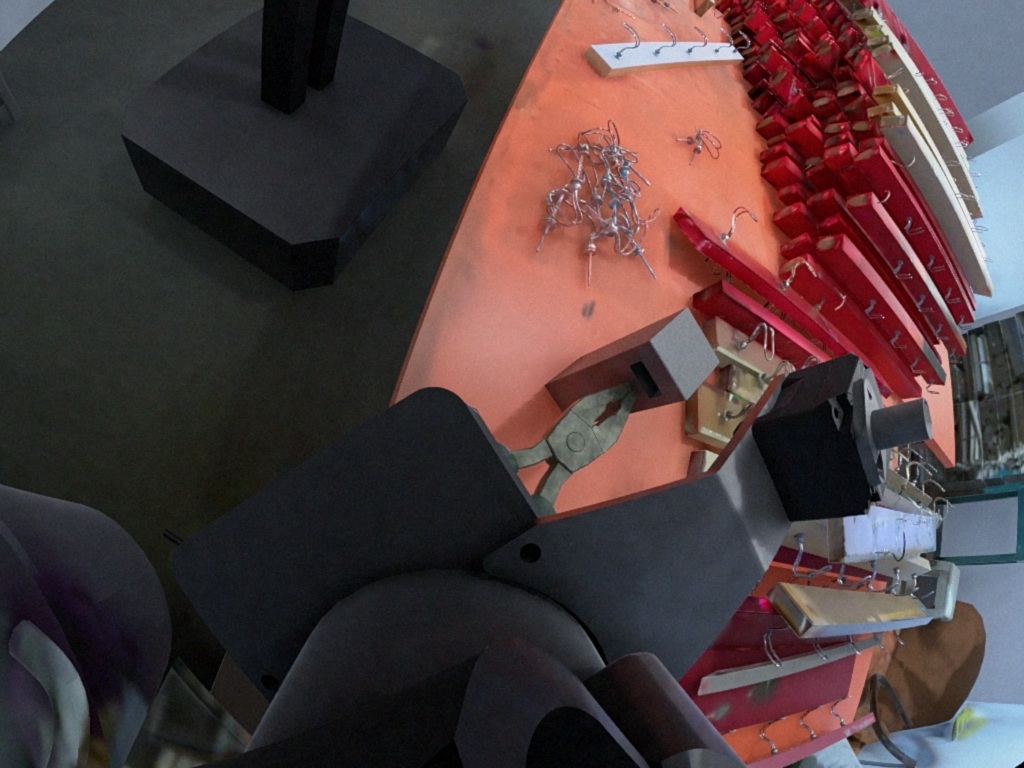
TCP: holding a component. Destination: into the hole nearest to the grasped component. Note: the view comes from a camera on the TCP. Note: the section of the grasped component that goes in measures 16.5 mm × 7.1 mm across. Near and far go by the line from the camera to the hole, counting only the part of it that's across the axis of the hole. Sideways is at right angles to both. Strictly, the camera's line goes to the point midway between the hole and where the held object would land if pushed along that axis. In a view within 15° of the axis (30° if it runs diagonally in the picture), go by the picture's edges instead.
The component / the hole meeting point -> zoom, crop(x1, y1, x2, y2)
crop(530, 360, 690, 520)
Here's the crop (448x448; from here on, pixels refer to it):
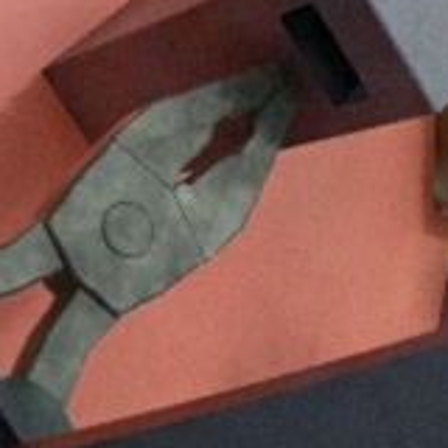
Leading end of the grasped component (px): (281, 83)
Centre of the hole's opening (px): (324, 56)
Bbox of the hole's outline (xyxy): [276, 2, 372, 108]
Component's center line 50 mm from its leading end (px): (85, 259)
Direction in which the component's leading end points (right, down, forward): [0.72, -0.52, 0.45]
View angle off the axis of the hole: 50 deg
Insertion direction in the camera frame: [0.72, -0.53, 0.45]
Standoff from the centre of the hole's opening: 1 mm
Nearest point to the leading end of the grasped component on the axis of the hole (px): (322, 58)
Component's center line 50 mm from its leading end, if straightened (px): (85, 262)
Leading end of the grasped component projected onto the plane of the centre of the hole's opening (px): (283, 81)

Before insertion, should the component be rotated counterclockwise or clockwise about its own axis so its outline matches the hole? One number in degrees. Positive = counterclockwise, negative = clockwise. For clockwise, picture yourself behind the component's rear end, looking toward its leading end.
-8

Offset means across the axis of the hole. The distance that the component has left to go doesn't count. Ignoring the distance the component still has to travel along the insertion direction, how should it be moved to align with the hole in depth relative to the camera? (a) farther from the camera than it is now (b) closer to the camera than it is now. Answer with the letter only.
b

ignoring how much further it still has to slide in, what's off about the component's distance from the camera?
it's too far

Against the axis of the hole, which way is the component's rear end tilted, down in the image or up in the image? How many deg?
0 deg
